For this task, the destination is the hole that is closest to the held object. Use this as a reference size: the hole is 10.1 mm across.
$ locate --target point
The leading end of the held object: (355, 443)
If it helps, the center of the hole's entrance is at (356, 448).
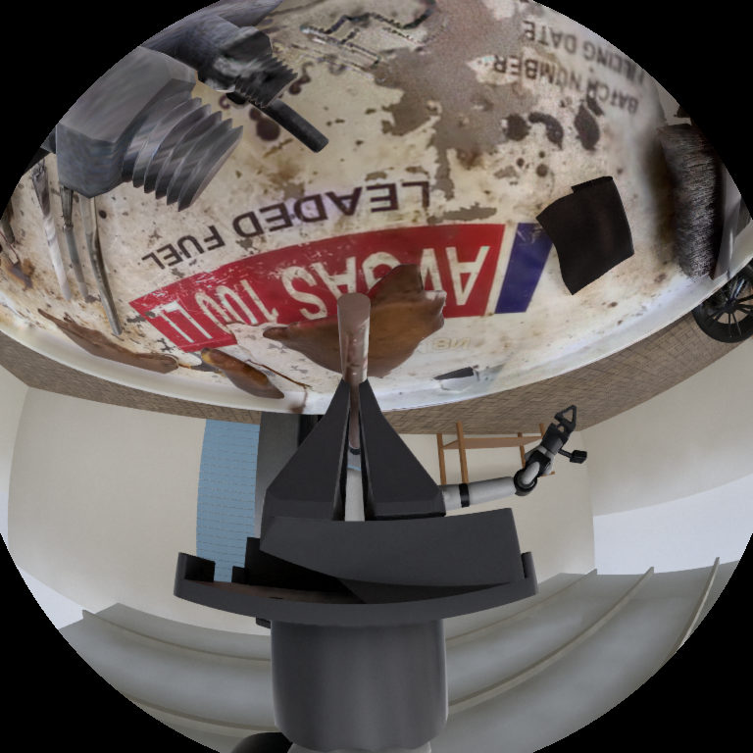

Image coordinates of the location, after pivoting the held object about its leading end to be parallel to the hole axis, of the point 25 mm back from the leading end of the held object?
(355, 434)

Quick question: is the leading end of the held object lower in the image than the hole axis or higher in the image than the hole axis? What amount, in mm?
0 mm

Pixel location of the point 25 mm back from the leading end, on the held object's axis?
(355, 423)

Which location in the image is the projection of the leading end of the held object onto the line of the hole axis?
(356, 443)

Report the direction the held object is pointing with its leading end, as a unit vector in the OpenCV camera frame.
[-0.05, 0.65, 0.76]

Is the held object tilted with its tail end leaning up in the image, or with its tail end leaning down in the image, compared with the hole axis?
Up

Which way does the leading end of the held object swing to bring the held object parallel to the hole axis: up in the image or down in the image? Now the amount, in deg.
Up, 14 degrees

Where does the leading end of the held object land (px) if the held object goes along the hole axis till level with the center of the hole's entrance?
(356, 447)

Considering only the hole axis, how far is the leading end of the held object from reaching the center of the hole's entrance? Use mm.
Hard to tell when looking along the axis: probably 0 to 18 mm. A side view would help.
